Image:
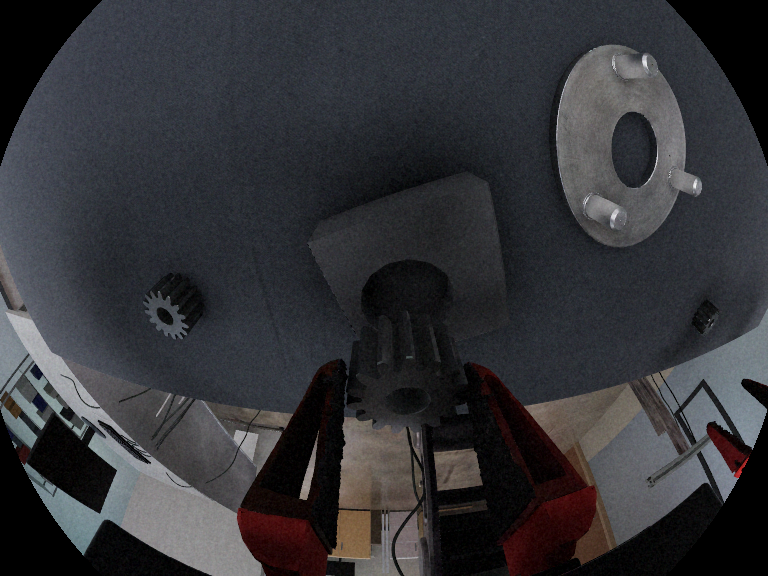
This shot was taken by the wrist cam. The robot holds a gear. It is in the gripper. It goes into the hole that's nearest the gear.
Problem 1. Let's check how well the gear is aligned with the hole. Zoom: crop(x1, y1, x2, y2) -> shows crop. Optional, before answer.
crop(320, 240, 540, 460)
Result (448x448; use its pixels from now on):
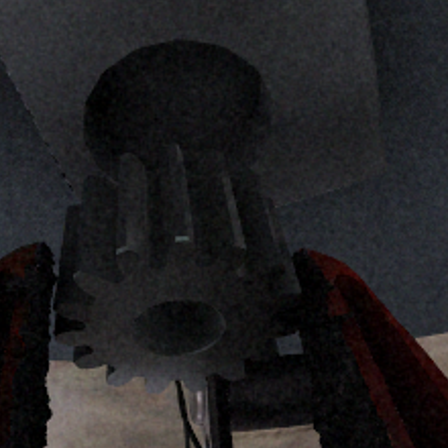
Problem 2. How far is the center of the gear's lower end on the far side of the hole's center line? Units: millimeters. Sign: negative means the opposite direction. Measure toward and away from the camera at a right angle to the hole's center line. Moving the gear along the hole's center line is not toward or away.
3.8
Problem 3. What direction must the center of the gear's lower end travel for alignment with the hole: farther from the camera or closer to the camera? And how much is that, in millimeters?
3.8 mm closer
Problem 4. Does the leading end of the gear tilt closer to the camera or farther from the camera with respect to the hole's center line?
farther
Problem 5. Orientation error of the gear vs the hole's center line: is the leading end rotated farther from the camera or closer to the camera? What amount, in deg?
4° farther
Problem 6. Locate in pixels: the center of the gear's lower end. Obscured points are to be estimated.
[170, 231]
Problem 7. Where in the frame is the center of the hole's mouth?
[179, 126]
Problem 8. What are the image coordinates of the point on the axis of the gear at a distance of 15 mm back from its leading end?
[175, 286]
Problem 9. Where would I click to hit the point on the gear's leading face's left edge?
[66, 241]
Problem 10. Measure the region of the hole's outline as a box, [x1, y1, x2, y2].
[83, 41, 272, 198]
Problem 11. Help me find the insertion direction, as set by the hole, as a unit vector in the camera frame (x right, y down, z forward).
[-0.01, -0.53, 0.85]
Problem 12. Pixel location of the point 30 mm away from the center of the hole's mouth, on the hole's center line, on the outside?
[190, 213]
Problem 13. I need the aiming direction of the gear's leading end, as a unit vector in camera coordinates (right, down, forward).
[0.00, -0.47, 0.88]
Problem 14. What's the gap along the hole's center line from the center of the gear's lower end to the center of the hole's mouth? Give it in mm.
30.5 mm
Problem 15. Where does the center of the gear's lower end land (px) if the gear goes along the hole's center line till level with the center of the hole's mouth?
[162, 141]
